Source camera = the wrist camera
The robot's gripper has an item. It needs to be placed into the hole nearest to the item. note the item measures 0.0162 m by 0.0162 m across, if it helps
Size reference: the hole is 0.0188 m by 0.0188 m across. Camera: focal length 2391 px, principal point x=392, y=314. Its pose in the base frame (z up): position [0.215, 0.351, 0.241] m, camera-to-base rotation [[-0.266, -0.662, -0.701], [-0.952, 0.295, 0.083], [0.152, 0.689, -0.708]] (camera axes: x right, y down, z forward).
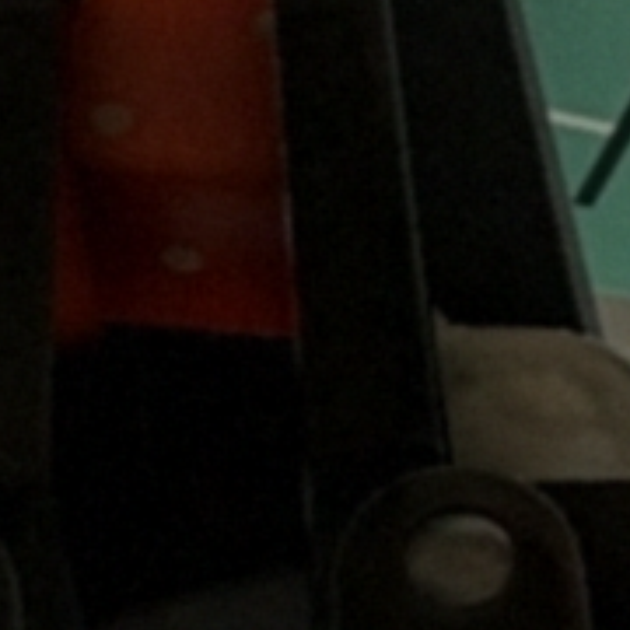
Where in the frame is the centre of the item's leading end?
x=213, y=236
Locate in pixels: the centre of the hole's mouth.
x=266, y=340
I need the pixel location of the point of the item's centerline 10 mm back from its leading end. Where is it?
x=201, y=137
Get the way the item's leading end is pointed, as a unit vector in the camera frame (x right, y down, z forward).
[0.01, 0.58, 0.81]
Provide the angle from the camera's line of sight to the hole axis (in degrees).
46
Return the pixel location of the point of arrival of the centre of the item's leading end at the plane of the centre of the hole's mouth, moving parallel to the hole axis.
x=262, y=341
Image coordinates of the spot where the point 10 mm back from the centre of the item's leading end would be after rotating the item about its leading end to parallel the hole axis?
x=162, y=126
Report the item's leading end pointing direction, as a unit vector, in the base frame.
[-0.96, 0.23, -0.17]
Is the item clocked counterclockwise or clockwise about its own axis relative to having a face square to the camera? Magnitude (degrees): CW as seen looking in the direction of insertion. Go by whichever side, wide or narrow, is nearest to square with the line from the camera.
15 degrees clockwise
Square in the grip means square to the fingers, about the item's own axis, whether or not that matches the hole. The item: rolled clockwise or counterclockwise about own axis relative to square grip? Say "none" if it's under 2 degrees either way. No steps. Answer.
Clockwise
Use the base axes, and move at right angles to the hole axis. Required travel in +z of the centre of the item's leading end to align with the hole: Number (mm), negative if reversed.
0.1
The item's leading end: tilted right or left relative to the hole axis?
Left
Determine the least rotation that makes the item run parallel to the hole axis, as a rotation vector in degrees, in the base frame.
[0, 10, 13]
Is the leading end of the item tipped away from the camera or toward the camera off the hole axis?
Away
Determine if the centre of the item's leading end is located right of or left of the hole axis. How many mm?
0.3 mm left
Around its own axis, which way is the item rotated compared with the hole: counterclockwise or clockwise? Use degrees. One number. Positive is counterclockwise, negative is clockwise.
-15
